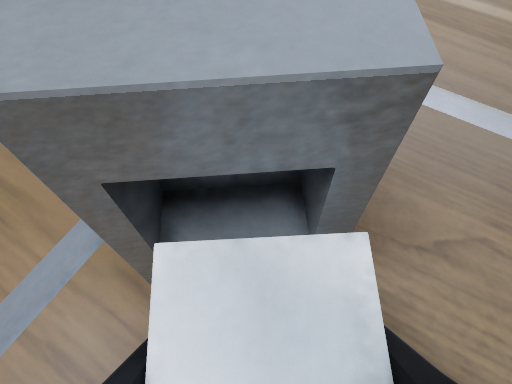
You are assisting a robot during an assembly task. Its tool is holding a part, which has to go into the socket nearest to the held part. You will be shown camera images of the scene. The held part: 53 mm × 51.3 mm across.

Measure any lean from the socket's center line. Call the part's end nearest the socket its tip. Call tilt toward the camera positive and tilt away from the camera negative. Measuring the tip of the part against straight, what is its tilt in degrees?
+6°

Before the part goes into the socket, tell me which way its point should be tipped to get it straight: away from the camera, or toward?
Away

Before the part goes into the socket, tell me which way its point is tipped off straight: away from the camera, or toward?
Toward

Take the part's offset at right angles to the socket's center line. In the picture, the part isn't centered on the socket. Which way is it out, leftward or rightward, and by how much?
Rightward, 9.8 mm

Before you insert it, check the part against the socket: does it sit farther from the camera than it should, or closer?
Farther

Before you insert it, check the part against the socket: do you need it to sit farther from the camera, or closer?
Closer

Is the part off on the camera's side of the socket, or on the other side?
the other side
